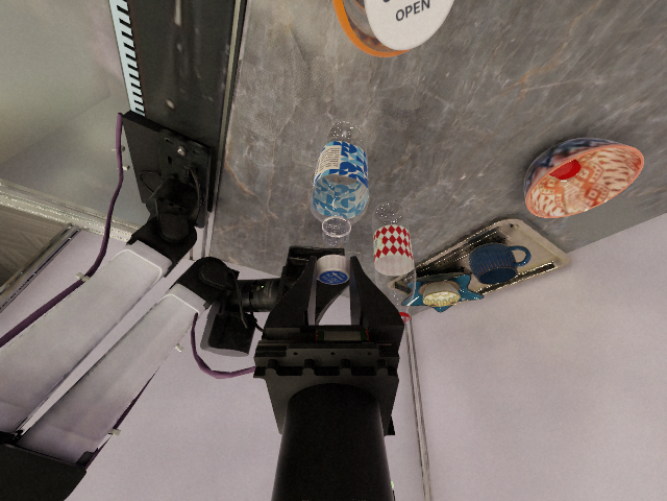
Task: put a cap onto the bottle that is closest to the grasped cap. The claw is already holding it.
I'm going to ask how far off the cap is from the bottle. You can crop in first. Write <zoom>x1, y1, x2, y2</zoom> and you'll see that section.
<zoom>280, 200, 390, 310</zoom>
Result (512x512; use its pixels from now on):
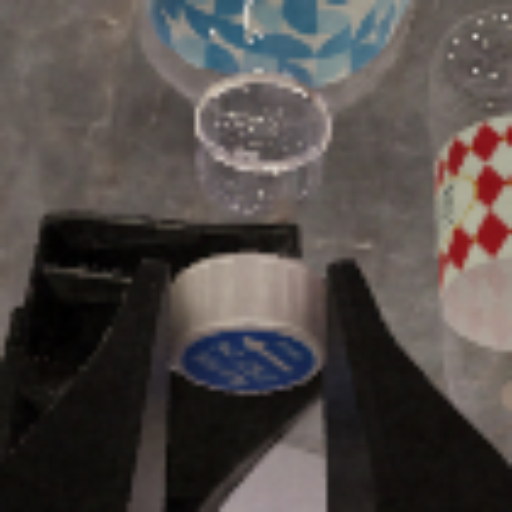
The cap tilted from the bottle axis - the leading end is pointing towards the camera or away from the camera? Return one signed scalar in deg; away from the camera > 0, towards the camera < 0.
-3.1
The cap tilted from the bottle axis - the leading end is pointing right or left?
Left
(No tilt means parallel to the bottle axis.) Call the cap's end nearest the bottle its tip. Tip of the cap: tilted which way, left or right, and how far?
4.1° to the left
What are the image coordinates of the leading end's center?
(248, 294)
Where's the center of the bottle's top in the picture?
(257, 182)
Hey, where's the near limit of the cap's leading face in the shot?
(252, 252)
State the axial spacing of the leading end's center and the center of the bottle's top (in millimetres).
28.3 mm
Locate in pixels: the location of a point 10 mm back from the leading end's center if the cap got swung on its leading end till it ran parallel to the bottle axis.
(244, 338)
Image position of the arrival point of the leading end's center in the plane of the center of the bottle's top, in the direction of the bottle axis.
(258, 181)
